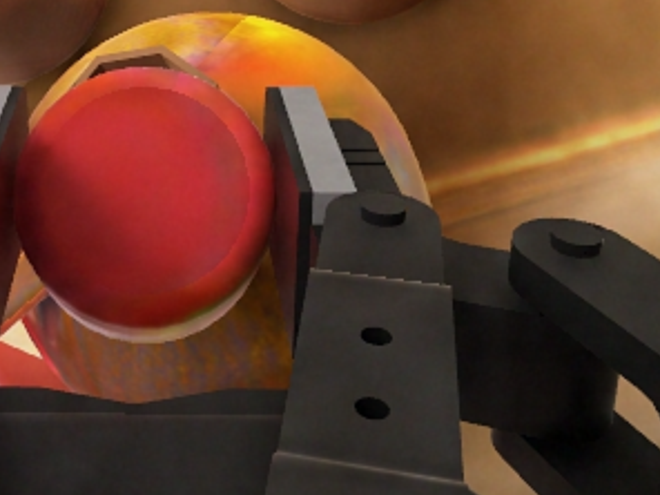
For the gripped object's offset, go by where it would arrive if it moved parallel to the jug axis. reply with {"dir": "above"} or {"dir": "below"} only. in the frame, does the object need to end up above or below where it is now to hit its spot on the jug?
{"dir": "above"}

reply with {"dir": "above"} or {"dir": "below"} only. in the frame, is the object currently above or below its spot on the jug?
{"dir": "below"}

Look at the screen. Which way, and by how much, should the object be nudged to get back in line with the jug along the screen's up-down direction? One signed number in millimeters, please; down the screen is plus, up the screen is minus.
-17 mm

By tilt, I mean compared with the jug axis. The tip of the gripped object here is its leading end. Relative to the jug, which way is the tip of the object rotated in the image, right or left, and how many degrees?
Left, 13 degrees

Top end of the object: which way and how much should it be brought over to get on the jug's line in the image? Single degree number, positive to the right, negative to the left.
-13°

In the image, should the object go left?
Yes

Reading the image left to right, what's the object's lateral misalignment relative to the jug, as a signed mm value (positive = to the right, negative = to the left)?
+3 mm

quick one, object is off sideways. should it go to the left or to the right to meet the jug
to the left
